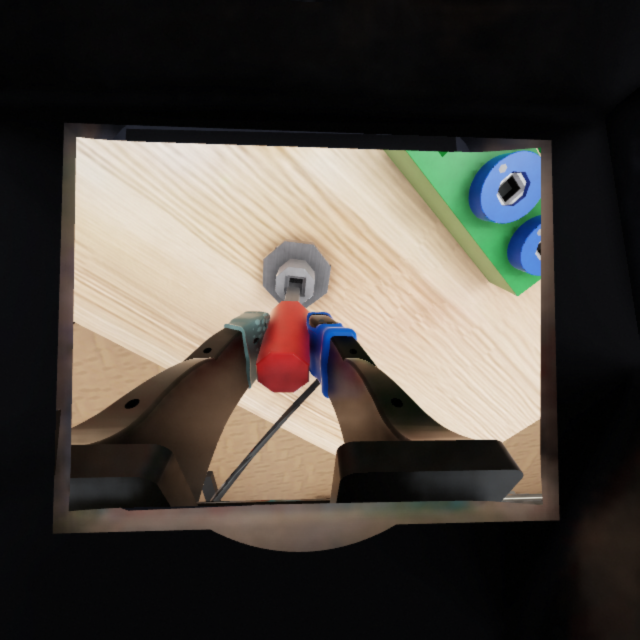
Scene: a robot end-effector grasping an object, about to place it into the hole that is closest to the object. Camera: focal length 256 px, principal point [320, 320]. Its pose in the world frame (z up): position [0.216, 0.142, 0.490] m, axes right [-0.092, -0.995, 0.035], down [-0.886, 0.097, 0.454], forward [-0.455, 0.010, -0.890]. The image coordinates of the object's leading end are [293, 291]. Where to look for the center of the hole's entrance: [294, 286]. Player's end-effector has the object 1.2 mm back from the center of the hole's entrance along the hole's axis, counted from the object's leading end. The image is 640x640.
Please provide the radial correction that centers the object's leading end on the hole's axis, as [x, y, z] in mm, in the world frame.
[3.1, -1.2, 0.0]
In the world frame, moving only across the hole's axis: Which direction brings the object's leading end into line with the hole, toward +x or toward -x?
+x
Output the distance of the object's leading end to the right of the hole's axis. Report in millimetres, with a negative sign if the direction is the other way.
-0.3
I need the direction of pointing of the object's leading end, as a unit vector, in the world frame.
[0.03, 0.00, -1.00]
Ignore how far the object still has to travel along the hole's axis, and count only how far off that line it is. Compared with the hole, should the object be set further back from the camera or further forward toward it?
Further forward
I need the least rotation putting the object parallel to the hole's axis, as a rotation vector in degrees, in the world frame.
[0, 2, 0]
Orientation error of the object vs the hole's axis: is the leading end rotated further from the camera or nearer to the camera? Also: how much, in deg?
Nearer, 1°
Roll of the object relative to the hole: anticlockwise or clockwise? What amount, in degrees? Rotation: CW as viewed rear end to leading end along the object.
Anticlockwise, 5°
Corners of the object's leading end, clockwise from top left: [287, 286], [299, 286], [299, 297], [287, 297]
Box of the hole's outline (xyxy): [284, 276, 305, 296]
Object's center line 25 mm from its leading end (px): [291, 309]
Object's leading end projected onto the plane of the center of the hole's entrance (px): [293, 291]
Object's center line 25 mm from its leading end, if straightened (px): [290, 308]
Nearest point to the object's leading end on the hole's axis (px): [294, 287]
